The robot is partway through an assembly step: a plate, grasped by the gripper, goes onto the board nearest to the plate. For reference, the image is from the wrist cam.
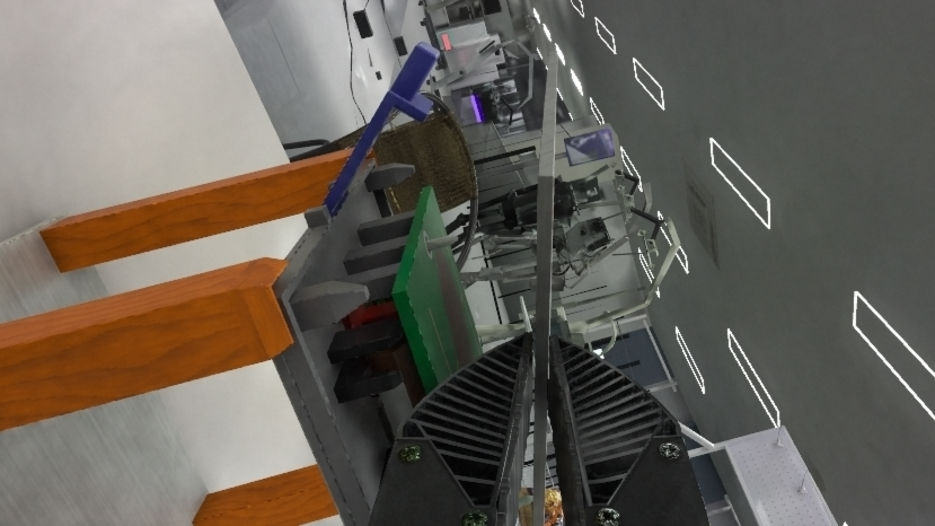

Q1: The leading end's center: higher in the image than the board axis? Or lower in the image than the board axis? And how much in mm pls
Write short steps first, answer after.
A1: Leading end at x=541, y=278, board at x=472, y=384
Gap along the axis ≈ 34.1 mm
Pushed straight on, it lands at x=452, y=301
Its miss has a component of 84.5 px up in the image
Scale that way ≈ 2.73 px/mm
Offset = 84.5 / 2.73 = 31.0 mm
Final answer: higher, 31.0 mm
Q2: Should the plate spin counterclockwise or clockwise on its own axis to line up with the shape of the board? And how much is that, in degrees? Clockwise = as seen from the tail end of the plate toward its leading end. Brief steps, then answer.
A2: Across its leading end, its midline runs from x=538, y=418 to x=544, y=96
Matched to the board, that would run from x=537, y=435 to x=545, y=90
So it's rolled about 8° counterclockwise
Final answer: clockwise, 8°
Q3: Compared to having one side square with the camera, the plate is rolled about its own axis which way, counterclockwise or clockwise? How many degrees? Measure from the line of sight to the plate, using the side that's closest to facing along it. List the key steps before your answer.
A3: Across its leading end, its midline runs from x=538, y=418 to x=544, y=96
Square to the camera, that would run from x=535, y=474 to x=546, y=95
So it's rolled about 33° counterclockwise
Final answer: counterclockwise, 33°
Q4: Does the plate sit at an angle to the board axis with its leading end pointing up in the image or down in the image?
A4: up
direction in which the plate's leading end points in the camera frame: [-1.00, -0.03, -0.03]
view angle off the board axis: 81°
